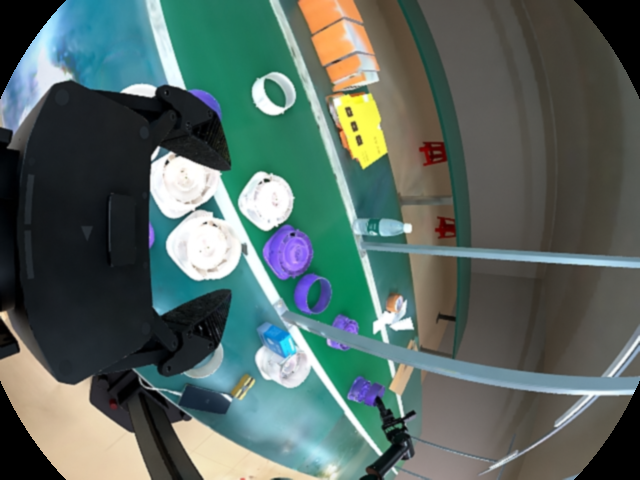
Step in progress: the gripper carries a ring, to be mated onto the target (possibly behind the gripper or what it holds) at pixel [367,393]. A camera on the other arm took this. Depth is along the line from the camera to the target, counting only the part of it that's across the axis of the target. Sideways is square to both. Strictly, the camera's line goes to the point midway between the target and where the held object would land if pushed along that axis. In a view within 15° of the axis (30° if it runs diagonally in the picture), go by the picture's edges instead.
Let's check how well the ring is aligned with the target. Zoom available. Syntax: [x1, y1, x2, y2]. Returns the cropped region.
[310, 350, 410, 450]
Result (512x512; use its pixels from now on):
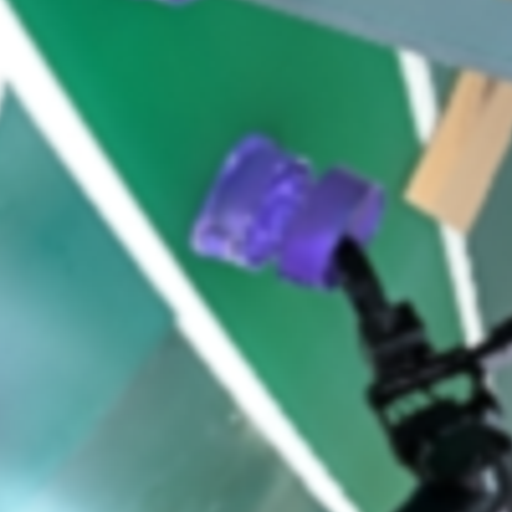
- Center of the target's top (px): (293, 221)
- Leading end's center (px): (312, 220)
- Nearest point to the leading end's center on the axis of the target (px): (308, 227)
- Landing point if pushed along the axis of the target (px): (297, 214)
